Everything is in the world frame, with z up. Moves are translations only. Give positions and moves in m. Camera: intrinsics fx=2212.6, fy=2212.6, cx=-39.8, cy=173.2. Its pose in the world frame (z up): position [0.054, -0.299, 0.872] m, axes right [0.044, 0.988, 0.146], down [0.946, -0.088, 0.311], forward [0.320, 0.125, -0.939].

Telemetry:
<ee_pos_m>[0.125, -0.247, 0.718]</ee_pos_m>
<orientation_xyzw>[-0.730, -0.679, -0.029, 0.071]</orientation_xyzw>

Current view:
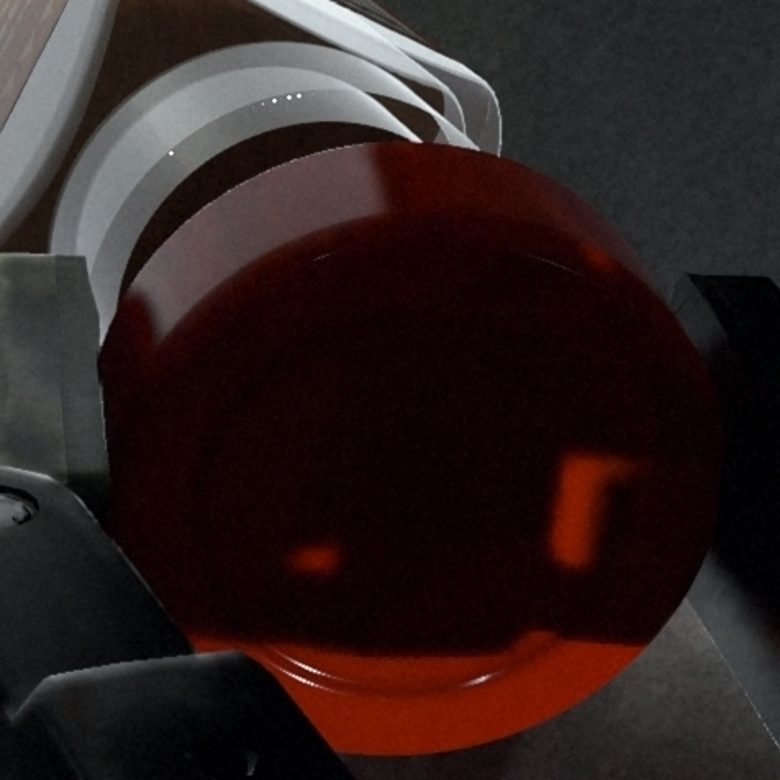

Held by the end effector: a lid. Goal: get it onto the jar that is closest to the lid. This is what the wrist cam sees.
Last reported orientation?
[-0.730, -0.679, -0.029, 0.071]
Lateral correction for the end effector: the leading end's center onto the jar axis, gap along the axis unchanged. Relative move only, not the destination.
[-0.002, -0.001, 0.000]
